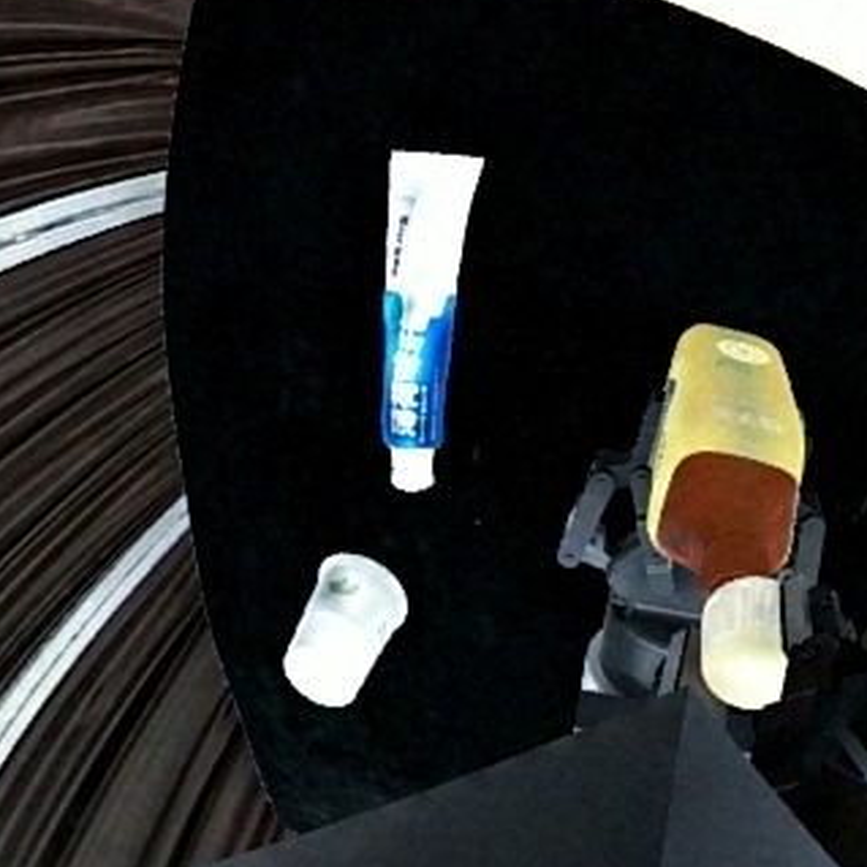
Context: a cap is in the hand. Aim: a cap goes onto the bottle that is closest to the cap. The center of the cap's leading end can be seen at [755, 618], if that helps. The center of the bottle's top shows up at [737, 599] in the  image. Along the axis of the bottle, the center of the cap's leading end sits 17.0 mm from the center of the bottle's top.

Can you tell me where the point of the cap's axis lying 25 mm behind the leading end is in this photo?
[756, 670]
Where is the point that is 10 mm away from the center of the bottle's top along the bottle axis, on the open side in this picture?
[739, 619]
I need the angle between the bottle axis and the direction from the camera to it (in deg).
39 deg
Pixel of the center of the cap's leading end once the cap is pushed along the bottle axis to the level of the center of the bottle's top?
[751, 583]
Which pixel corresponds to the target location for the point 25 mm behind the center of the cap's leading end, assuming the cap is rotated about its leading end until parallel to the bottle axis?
[762, 677]
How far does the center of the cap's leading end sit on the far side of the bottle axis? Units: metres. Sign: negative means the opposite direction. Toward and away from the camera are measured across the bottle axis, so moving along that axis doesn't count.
-0.0062
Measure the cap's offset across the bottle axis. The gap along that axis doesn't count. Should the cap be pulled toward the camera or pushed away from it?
pushed
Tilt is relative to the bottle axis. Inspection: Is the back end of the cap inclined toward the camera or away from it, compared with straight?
The back end is inclined 6° toward the camera.
